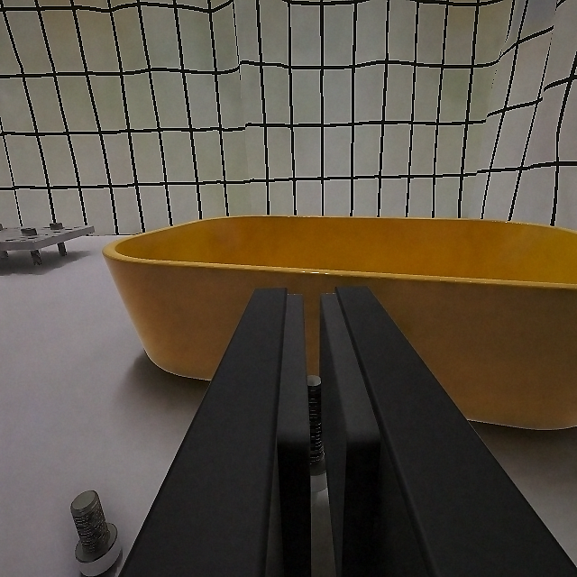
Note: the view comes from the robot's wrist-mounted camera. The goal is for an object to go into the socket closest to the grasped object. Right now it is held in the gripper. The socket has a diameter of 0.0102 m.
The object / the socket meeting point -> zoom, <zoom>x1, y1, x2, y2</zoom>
<zoom>190, 337, 430, 577</zoom>
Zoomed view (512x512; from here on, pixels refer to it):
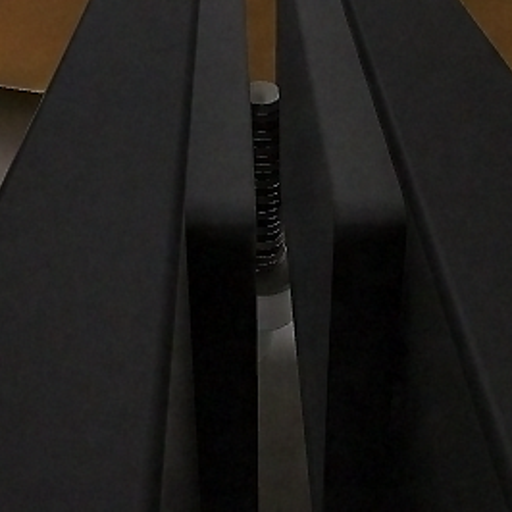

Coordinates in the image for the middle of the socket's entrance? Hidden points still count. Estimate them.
[228, 328]

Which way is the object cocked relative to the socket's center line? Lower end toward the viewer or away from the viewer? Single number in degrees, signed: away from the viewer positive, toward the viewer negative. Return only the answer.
0

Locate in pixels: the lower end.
[262, 297]

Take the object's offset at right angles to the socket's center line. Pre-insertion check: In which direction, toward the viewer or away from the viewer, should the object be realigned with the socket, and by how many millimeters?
Away from the viewer, 3 mm

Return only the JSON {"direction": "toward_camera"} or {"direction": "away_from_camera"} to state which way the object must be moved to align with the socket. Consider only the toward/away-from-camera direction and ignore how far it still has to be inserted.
{"direction": "away_from_camera"}

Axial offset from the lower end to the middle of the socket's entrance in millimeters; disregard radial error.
9 mm

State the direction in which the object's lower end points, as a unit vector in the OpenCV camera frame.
[0.03, 0.95, 0.32]

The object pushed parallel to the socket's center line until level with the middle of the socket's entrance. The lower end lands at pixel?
[261, 354]

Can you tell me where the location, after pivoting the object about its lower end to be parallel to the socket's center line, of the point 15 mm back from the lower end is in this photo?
[265, 186]

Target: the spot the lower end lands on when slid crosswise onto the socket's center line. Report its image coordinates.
[228, 272]

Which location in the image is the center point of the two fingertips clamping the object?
[259, 30]
